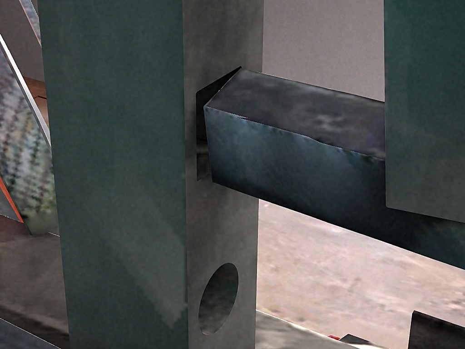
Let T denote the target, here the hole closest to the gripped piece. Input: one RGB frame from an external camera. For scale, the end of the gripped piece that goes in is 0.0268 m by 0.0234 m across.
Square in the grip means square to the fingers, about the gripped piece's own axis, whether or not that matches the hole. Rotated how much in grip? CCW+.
+12°
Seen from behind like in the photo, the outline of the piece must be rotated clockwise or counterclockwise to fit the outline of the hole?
clockwise
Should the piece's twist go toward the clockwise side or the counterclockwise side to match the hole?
clockwise
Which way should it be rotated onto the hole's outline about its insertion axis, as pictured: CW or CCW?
CW
